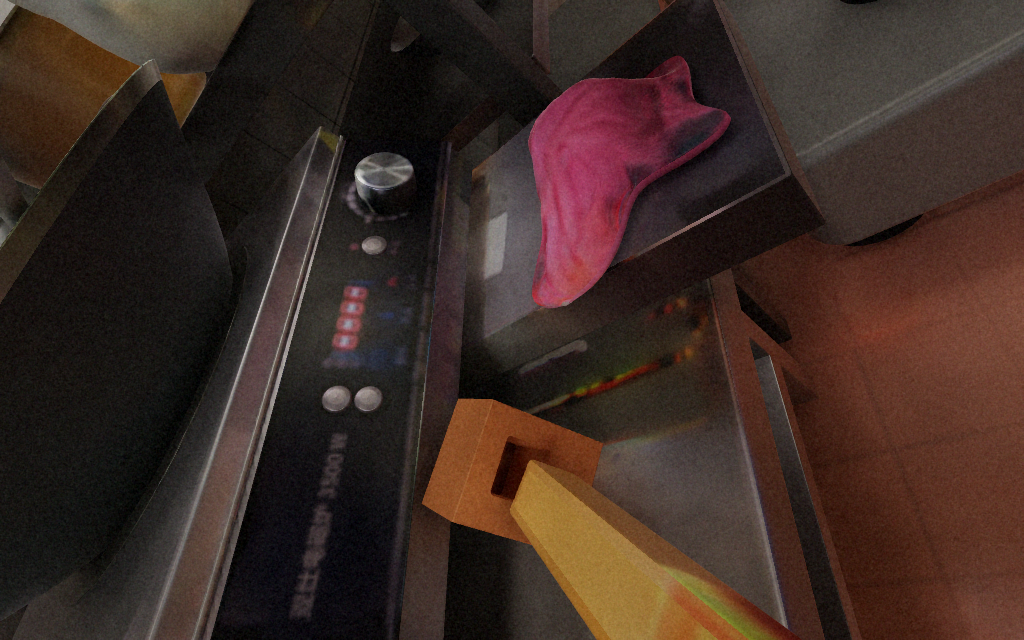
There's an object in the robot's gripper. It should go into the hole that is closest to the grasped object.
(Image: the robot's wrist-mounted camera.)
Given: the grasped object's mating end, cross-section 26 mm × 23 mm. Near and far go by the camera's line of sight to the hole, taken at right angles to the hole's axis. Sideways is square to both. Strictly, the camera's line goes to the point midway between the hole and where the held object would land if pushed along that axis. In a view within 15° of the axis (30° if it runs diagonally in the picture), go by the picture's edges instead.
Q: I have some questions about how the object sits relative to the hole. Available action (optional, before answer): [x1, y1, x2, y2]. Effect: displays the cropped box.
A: [440, 370, 710, 640]
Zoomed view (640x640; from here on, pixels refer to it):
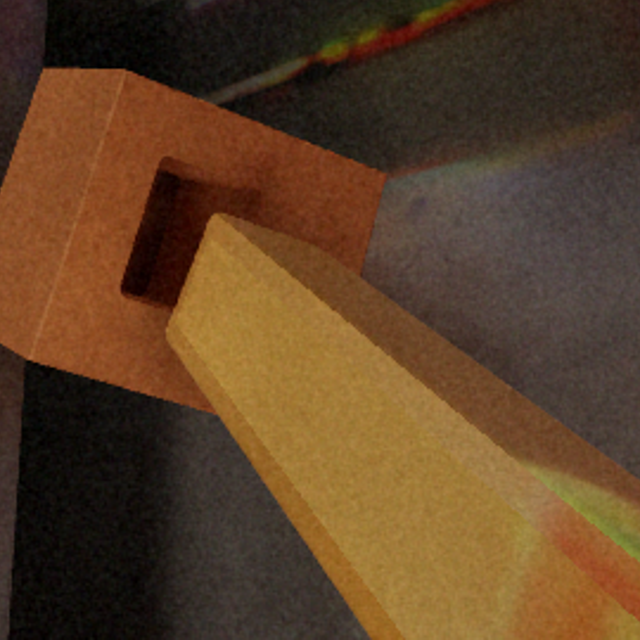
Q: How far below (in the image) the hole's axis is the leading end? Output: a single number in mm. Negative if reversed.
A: 6.0
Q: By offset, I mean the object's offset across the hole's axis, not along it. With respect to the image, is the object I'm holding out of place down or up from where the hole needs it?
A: down
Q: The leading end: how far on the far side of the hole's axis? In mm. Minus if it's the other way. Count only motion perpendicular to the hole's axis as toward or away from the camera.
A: 5.4
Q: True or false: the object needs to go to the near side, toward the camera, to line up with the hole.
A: True
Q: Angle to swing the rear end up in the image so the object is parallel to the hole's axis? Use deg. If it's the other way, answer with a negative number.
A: 12
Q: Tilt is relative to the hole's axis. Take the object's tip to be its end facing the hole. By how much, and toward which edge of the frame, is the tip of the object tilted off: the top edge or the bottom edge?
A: 12° toward the top edge
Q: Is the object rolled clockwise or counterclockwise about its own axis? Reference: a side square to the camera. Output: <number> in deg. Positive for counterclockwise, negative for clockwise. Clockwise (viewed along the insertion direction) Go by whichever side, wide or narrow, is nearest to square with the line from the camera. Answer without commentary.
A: 24
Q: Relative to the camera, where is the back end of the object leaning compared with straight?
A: Toward the camera
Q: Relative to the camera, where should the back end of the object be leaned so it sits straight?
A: Away from the camera
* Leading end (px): [240, 290]
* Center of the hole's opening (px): [193, 241]
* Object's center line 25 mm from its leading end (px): [289, 340]
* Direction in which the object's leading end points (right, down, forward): [-0.27, -0.01, 0.96]
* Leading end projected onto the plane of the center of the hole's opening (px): [208, 280]
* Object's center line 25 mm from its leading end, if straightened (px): [315, 314]
